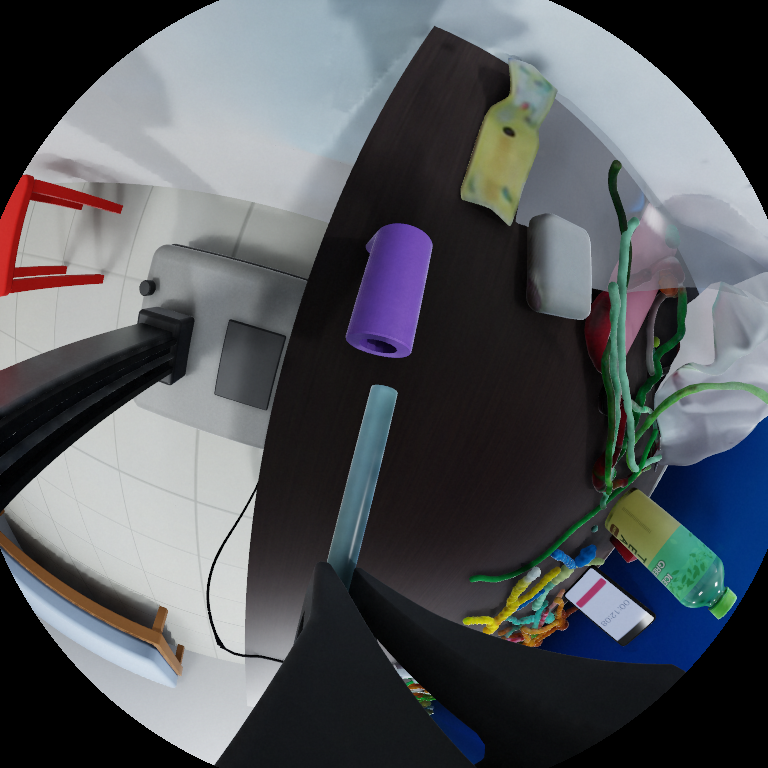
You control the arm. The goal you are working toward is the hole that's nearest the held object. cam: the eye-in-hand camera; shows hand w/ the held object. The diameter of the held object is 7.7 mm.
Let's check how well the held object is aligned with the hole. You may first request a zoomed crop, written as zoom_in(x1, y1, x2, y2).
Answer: zoom_in(280, 310, 460, 490)
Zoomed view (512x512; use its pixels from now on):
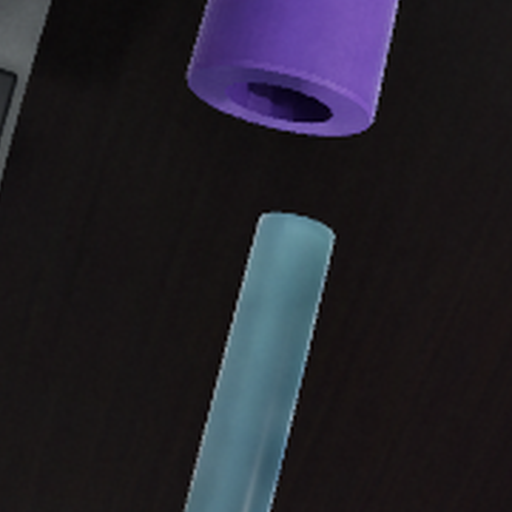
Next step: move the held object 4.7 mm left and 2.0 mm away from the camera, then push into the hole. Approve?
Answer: No. Tilt the held object's tail end 9° away from the camera, pivoting on its leading end. Then make that move, and slide it straight in.
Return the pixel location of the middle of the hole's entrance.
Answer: (278, 103)
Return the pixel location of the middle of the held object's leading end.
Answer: (297, 227)
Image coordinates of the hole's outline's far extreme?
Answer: (276, 119)
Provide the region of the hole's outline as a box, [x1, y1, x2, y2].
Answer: [224, 82, 333, 123]
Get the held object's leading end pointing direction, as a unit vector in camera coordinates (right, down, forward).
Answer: [0.23, -0.92, 0.33]
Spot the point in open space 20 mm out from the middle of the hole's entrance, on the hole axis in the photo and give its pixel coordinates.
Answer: (234, 290)
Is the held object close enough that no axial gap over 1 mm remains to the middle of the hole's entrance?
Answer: No
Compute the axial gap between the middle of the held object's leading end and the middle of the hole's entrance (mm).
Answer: 12.7 mm
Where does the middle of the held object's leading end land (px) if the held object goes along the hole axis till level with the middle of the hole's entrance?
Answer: (324, 108)
